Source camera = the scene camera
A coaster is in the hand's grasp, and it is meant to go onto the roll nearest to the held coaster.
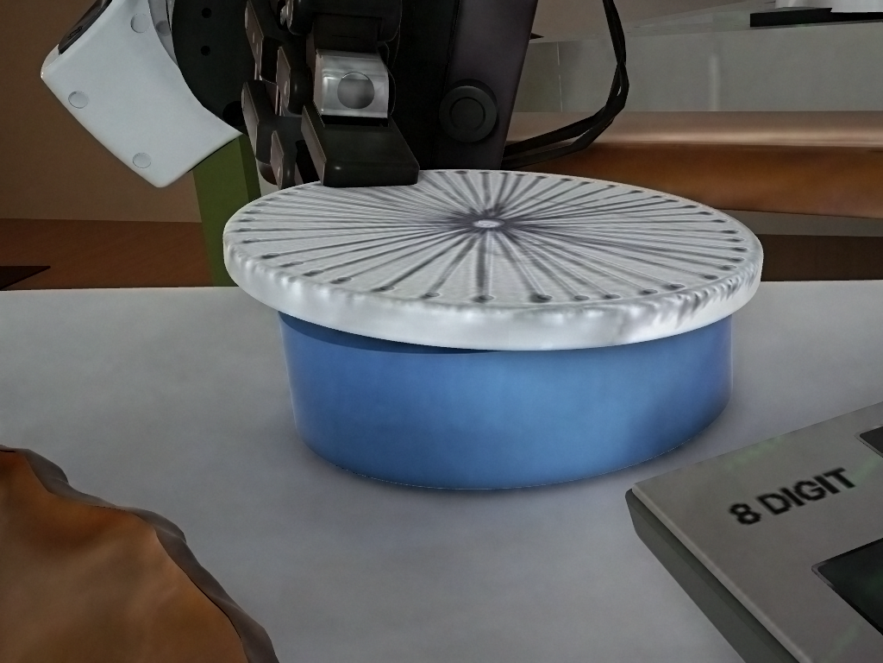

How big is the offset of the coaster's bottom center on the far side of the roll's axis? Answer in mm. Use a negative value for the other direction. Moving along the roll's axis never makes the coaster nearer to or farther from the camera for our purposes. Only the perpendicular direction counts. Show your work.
Bottom at (489, 260), roll at (500, 276)
Gap along the axis ≈ 7.9 mm
Pushed straight on, it lands at (493, 298)
Its miss has a component of 21.5 px closer to the camera
Scale that way ≈ 1.34 px/mm
Offset = 21.5 / 1.34 = 16.0 mm
=> -16.0
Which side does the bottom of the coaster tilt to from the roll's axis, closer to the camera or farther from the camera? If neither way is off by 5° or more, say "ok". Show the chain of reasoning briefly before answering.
If it were straight, the coaster would be seen about 75° from end-on
It's seen about 73° from end-on
Its back end leans 75 - 73 = 2° closer to the camera, so its bottom points farther from the camera
=> ok
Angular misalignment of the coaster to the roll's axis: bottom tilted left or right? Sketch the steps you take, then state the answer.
Bottom at (489, 260)
10 mm back along its center line: (491, 211)
If it were straight, that would be at (485, 210)
The difference has a component of 6.5 px right
At about 5.13 px/mm, that's 6.5 / 5.13 = 1.3 mm
Its back end leans asin(1.3 / 10) = 7° that way, so its bottom points left
=> Left
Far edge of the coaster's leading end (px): (486, 200)
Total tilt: 8°
